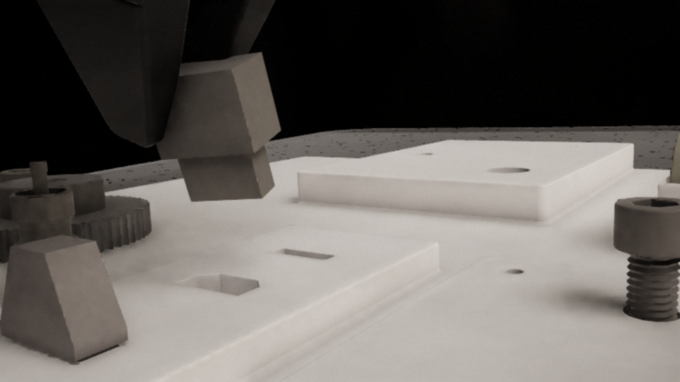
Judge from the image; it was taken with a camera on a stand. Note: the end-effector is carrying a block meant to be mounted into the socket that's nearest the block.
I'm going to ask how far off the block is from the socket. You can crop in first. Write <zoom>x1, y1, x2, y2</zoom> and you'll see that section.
<zoom>40, 20, 370, 350</zoom>
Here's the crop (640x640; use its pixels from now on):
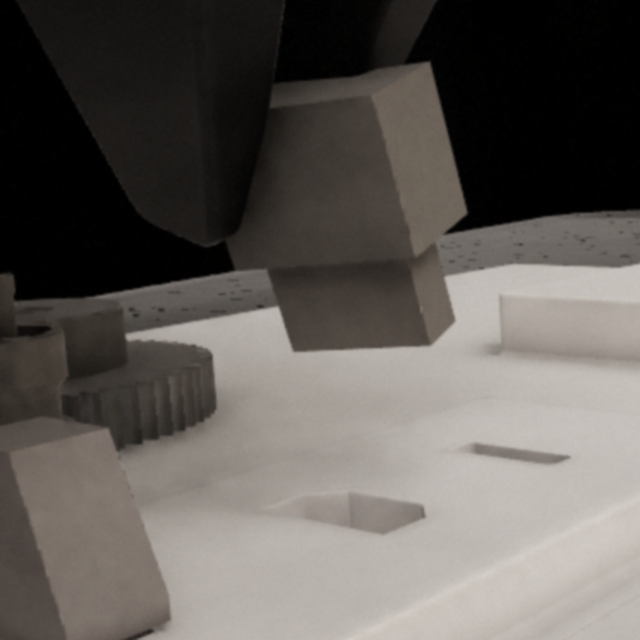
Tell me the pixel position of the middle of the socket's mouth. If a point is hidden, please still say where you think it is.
(349, 508)
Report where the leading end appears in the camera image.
(378, 332)
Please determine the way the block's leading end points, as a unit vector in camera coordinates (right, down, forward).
[0.20, 0.90, 0.38]
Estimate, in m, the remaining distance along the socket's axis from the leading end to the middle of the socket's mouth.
0.0201 m
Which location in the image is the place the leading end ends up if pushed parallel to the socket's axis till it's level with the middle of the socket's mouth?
(390, 517)
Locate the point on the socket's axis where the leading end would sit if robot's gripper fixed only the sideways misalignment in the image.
(337, 328)
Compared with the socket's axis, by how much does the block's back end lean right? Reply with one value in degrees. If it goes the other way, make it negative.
-12
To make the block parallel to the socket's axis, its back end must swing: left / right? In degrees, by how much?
Right, 12°
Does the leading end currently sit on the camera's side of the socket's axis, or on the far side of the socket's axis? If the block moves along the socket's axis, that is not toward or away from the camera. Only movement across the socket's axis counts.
Camera's side
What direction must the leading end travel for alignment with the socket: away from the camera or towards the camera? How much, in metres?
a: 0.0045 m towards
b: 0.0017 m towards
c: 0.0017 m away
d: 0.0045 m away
d
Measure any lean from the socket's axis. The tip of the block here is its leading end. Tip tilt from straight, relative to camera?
12° away from the camera.
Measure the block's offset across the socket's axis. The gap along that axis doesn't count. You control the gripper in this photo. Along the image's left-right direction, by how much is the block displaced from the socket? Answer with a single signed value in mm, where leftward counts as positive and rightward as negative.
-4.3 mm
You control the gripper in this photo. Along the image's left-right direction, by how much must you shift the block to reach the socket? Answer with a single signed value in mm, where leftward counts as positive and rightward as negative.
+4.3 mm
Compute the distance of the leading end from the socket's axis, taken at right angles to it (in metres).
0.0062 m
